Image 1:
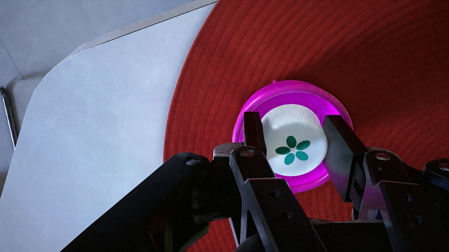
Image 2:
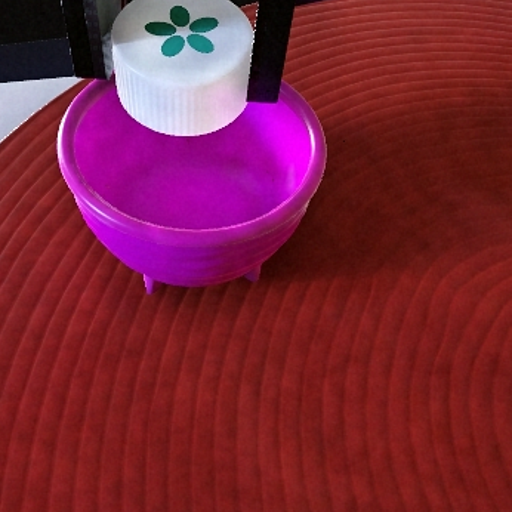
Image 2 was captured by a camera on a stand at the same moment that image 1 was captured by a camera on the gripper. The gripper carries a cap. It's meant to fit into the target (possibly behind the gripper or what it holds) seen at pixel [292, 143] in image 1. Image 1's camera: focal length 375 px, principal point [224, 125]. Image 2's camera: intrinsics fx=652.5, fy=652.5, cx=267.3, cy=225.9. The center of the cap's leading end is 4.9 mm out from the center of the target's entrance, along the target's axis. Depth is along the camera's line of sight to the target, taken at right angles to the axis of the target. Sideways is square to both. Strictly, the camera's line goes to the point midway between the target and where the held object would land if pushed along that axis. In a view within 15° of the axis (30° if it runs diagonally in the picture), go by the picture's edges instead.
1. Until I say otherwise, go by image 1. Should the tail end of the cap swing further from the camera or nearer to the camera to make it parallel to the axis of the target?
Nearer
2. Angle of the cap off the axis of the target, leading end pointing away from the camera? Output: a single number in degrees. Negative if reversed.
-6
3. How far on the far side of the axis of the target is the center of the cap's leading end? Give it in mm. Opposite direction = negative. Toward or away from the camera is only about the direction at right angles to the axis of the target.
-9.9
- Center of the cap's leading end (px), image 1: [288, 131]
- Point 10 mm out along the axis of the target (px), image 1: [296, 153]
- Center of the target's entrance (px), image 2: [194, 133]
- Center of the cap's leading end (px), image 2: [184, 87]
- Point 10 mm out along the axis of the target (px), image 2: [195, 98]
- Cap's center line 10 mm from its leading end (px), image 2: [184, 53]
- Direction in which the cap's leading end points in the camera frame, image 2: [-0.09, 0.53, 0.84]
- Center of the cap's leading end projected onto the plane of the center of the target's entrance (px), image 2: [184, 103]
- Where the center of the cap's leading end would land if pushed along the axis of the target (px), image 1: [286, 126]
